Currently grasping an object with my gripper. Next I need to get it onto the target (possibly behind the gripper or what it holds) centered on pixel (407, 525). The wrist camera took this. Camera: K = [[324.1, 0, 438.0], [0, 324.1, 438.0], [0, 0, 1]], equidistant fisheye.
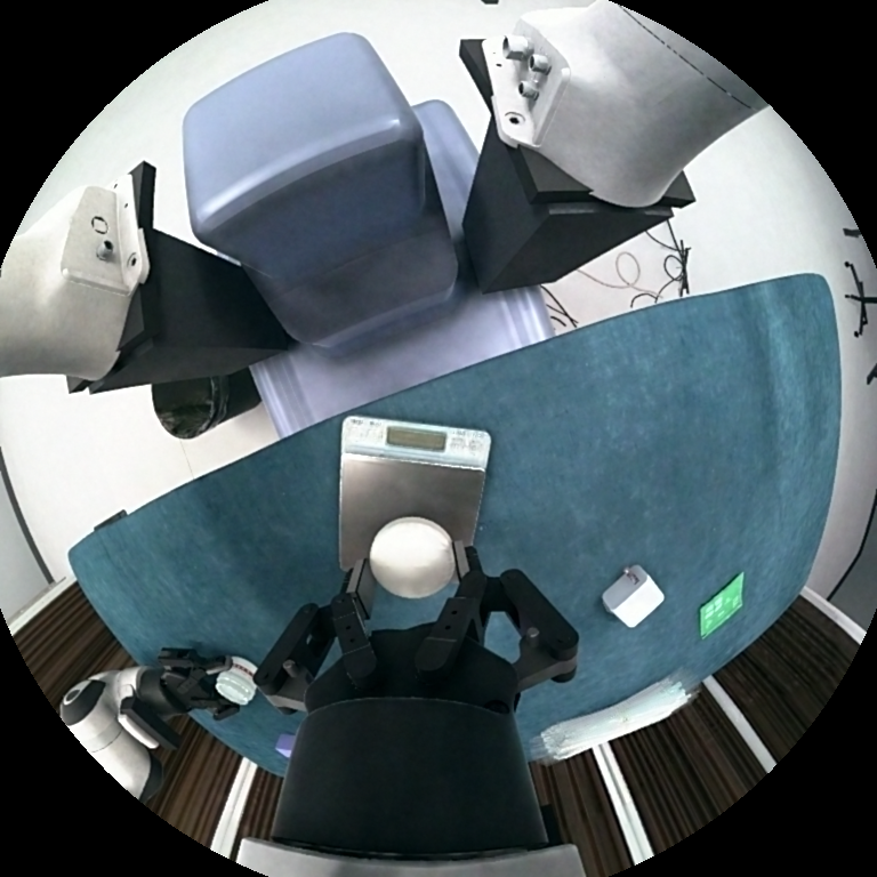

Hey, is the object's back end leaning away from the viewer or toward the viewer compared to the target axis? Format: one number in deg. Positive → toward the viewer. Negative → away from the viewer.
9
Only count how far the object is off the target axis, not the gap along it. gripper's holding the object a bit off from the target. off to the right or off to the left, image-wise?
to the right
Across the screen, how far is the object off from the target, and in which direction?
6.1 mm to the right
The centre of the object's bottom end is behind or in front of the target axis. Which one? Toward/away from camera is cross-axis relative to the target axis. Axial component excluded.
behind
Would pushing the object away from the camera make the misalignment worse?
Yes
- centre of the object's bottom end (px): (413, 555)
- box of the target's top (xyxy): [339, 452, 487, 584]
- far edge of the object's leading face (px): (409, 590)
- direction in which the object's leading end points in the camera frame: [-0.01, -0.08, 1.00]
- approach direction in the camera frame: [-0.03, -0.23, 0.97]
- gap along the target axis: 29.0 mm
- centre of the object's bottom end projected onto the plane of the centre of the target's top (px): (414, 534)
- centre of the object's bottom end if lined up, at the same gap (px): (404, 546)
